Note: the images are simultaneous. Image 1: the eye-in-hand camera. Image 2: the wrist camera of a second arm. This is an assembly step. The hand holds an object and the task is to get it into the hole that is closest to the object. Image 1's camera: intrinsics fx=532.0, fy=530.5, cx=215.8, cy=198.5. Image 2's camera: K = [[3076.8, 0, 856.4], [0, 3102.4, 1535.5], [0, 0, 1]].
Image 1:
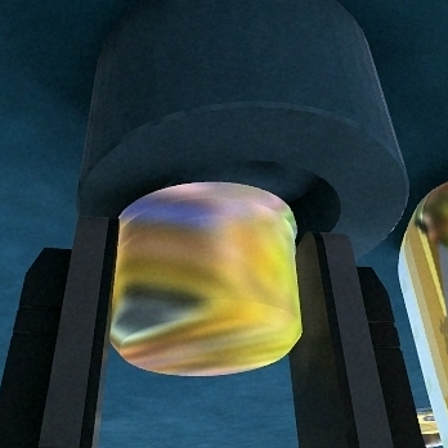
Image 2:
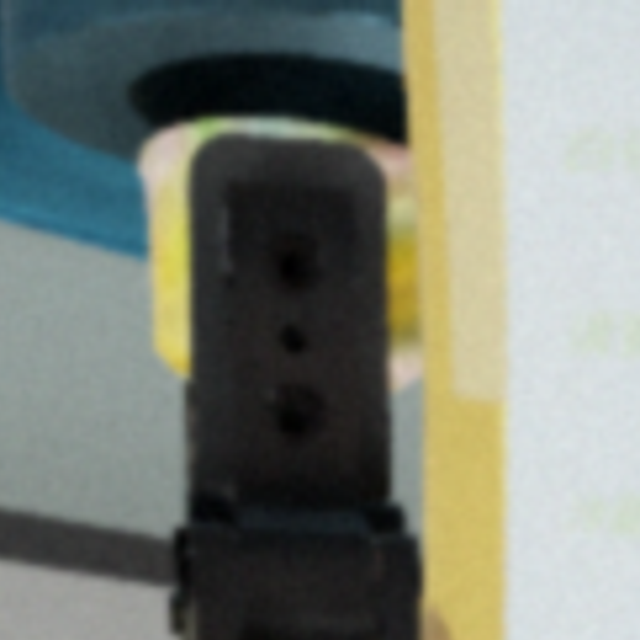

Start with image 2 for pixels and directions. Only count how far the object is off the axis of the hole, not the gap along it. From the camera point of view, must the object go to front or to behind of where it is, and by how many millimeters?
To front, 8 mm
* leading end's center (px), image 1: (205, 231)
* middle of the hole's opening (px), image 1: (242, 221)
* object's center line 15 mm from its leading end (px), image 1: (206, 303)
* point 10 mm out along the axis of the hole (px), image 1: (244, 264)
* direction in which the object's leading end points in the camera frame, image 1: [-0.03, -0.82, 0.57]
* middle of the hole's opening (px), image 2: (298, 109)
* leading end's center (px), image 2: (287, 162)
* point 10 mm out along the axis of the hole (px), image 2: (300, 200)
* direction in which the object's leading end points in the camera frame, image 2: [-0.01, -0.99, -0.14]
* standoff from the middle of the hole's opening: 4 mm
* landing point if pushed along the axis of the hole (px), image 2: (286, 128)
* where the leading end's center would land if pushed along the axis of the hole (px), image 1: (205, 215)
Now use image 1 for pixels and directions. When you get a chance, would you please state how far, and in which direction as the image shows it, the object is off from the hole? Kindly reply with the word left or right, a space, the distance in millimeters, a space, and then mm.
left 7 mm
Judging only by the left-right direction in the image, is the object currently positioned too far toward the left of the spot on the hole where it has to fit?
Yes
